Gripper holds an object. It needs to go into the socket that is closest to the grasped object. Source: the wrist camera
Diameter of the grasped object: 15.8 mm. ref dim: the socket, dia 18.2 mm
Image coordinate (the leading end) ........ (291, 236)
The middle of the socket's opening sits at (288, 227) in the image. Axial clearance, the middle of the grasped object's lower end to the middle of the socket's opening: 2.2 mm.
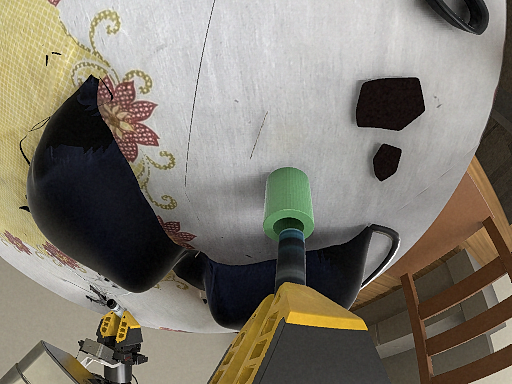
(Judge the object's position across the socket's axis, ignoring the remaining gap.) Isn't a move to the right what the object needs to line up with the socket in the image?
No
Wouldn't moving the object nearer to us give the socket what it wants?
Yes
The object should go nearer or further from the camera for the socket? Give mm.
Nearer, 5.0 mm.
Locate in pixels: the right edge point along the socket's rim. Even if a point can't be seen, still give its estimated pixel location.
(304, 227)
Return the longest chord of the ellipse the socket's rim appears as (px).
31 px
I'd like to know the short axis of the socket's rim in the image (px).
20 px
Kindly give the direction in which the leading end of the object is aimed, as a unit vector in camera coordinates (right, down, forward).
[0.10, -0.67, 0.73]
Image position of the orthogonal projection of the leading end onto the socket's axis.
(288, 230)
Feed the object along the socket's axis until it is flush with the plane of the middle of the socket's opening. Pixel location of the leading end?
(291, 233)
